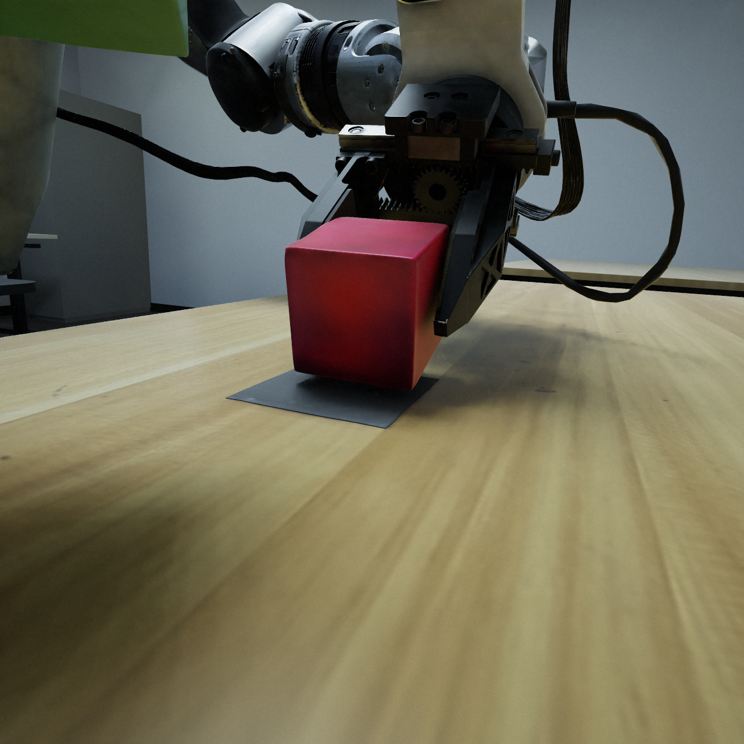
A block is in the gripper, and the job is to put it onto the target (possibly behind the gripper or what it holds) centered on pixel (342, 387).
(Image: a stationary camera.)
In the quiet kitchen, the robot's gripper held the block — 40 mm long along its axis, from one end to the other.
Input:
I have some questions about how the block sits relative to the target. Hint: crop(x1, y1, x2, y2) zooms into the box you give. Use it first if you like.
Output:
crop(170, 170, 550, 550)
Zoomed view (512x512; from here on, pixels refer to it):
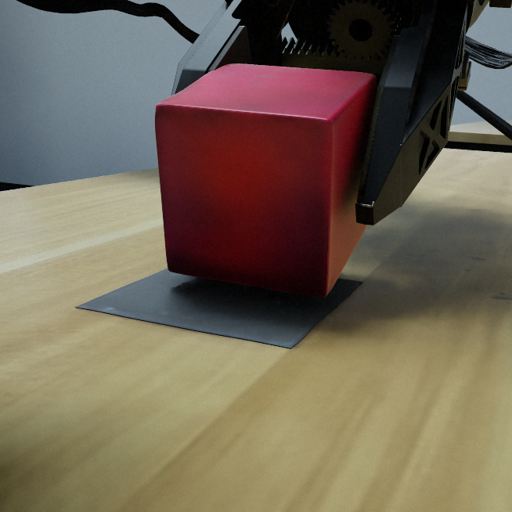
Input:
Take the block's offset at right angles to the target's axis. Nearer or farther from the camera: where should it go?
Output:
nearer
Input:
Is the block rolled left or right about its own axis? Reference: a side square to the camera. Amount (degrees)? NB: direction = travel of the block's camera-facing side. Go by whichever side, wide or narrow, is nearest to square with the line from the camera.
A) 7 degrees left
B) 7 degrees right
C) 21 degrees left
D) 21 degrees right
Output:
C
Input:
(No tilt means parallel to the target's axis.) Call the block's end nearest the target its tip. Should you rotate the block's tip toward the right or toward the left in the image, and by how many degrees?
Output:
Toward the left, 4°
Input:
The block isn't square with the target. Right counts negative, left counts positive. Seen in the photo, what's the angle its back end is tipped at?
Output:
4°
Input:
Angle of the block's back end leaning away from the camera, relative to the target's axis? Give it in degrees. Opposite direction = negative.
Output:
-15
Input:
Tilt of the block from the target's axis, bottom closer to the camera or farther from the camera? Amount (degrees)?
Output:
farther, 15 degrees
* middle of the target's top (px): x=232, y=293
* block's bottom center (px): x=273, y=248
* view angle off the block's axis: 63 degrees
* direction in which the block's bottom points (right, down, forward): [0.02, 0.87, 0.49]
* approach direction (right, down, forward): [-0.05, 0.97, 0.25]
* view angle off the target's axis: 74 degrees
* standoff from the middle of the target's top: 8 mm
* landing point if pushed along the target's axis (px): x=271, y=280
